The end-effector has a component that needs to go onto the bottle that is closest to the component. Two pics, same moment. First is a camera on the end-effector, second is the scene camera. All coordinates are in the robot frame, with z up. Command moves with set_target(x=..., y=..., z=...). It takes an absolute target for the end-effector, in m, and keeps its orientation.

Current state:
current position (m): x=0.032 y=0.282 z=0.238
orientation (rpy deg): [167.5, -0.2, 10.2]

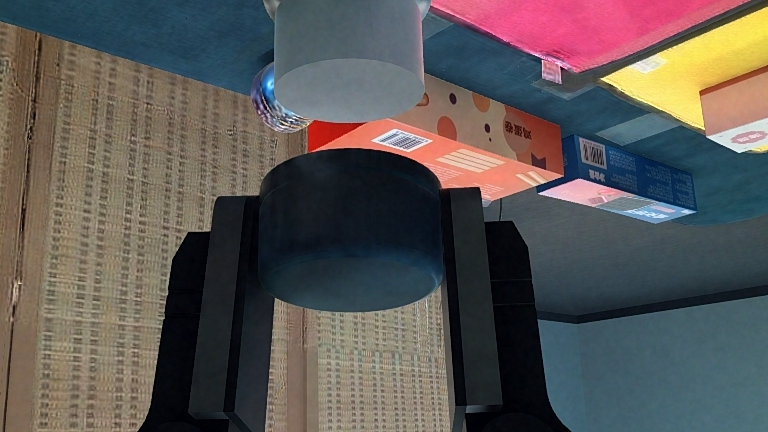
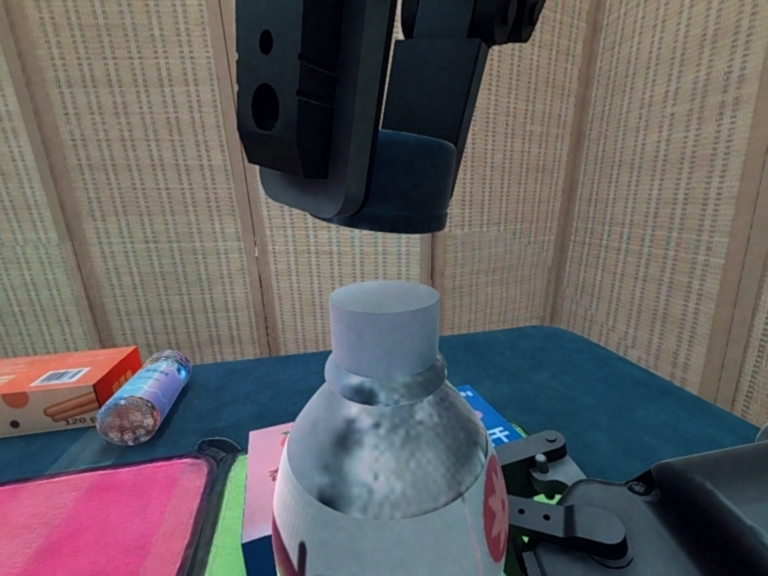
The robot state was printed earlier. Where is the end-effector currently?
x=0.032 y=0.282 z=0.238
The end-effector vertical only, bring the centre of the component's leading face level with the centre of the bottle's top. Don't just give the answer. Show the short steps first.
Now at x=0.032 y=0.282 z=0.238
Move by x=0.000 y=0.000 z=-0.018
x: 0.032 + 0.000 = 0.032
y: 0.282 + 0.000 = 0.282
z: 0.238 - 0.018 = 0.220
=> set_target(x=0.032, y=0.282, z=0.220)
